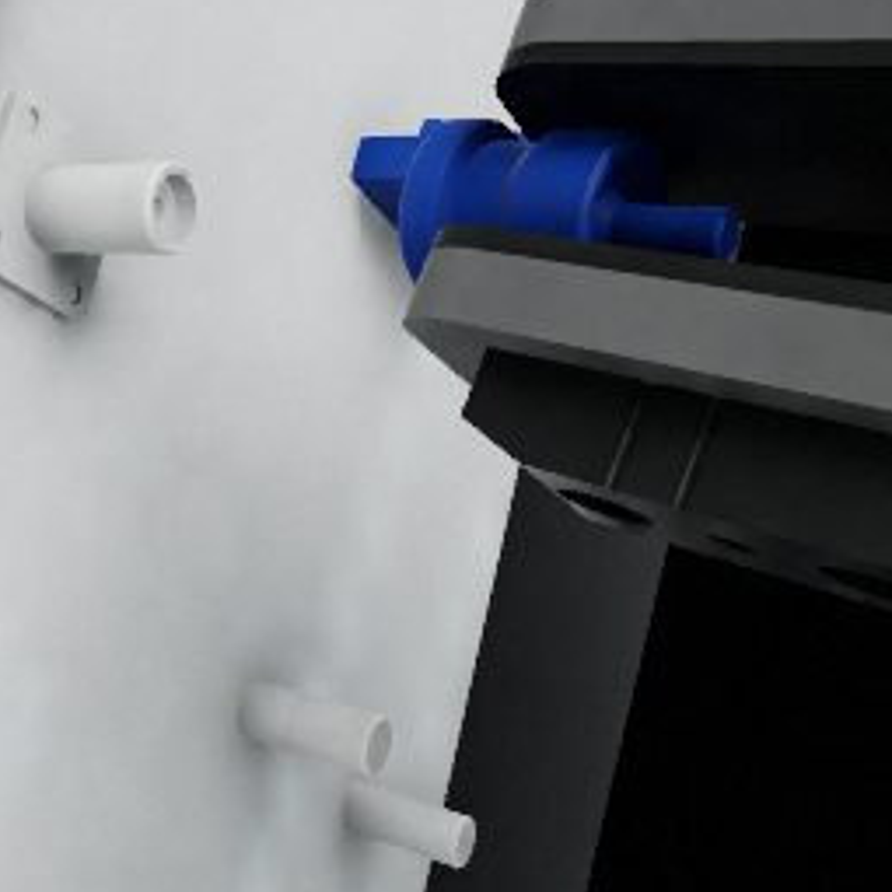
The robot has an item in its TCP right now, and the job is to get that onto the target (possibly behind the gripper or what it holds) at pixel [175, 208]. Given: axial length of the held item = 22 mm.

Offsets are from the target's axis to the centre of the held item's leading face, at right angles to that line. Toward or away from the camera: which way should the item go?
Toward the camera

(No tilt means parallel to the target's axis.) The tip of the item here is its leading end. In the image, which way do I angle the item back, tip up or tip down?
Tip down

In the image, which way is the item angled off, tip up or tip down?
Tip up

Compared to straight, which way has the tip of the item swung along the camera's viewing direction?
Away from the camera

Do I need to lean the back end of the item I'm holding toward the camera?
No.
